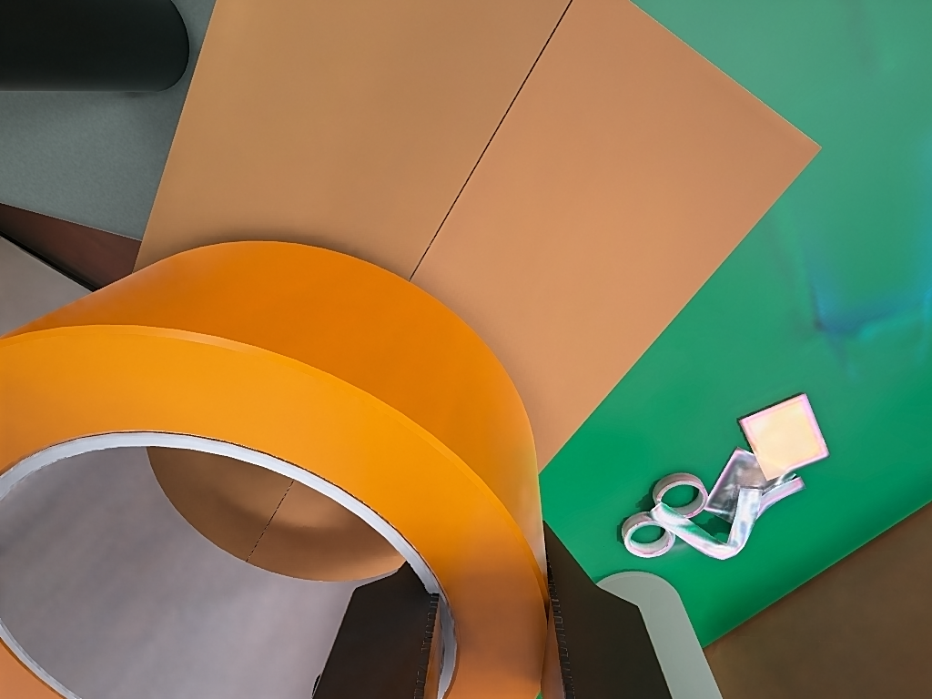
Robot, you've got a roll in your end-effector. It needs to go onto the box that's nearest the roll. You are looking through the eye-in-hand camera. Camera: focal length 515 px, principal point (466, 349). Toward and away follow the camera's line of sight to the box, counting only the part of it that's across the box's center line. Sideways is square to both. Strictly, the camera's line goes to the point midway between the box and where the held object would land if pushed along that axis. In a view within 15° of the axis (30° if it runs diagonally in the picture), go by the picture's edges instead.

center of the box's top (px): (343, 394)
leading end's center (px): (303, 469)
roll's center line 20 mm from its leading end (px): (269, 532)
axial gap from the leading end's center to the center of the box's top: 24 mm
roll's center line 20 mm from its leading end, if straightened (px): (270, 532)
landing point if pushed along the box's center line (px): (332, 413)
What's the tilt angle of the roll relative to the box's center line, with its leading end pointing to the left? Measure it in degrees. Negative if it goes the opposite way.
-1
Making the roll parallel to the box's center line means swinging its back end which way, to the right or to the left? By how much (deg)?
1 degree right
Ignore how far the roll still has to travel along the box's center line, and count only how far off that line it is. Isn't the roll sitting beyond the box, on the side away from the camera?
Yes
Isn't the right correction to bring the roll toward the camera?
Yes
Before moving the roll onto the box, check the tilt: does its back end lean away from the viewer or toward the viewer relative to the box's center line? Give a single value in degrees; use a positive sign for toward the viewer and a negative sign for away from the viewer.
0
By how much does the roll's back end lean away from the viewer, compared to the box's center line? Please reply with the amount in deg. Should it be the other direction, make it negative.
0
